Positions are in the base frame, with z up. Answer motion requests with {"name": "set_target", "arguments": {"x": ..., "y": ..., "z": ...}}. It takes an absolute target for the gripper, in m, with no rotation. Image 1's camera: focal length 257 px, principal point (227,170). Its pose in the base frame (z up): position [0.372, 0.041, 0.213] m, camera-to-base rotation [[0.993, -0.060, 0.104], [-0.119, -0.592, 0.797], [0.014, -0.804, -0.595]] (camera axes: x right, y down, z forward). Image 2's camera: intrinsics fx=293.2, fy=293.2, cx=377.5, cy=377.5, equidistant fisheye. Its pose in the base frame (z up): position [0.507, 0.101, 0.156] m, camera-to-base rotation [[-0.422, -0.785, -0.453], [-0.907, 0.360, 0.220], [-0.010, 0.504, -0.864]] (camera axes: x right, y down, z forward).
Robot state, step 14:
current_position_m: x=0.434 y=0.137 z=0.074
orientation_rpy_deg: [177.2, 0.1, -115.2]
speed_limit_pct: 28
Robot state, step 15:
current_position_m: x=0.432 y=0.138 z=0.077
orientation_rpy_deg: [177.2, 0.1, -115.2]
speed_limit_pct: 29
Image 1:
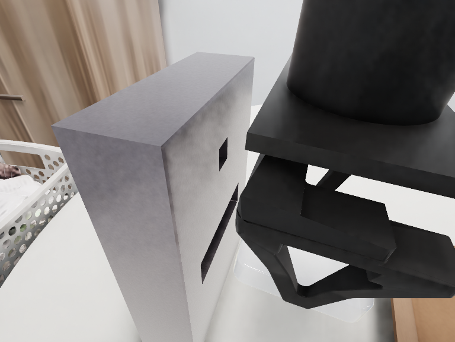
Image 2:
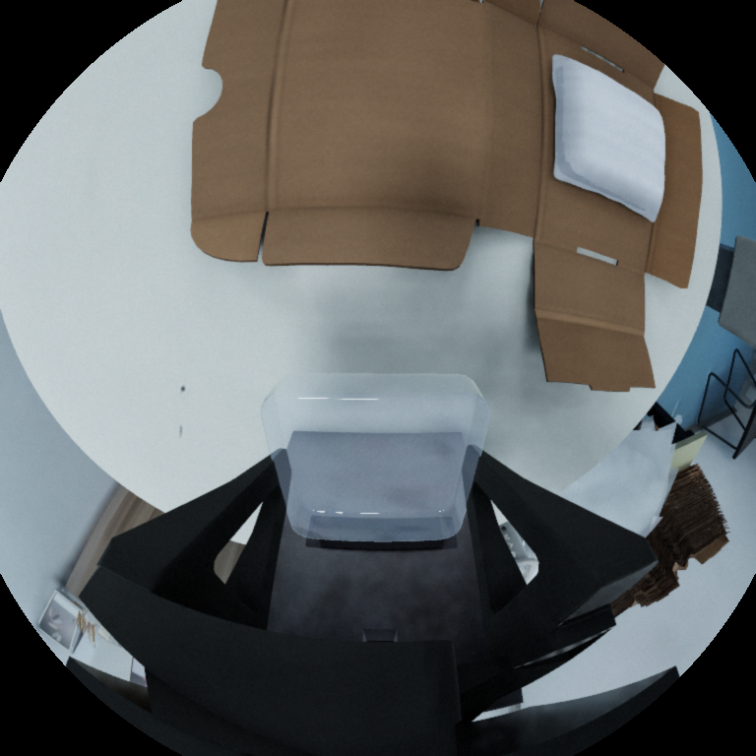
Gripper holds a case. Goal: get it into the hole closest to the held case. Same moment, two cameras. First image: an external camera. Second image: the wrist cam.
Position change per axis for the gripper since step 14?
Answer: x=-0.002 y=0.001 z=0.003
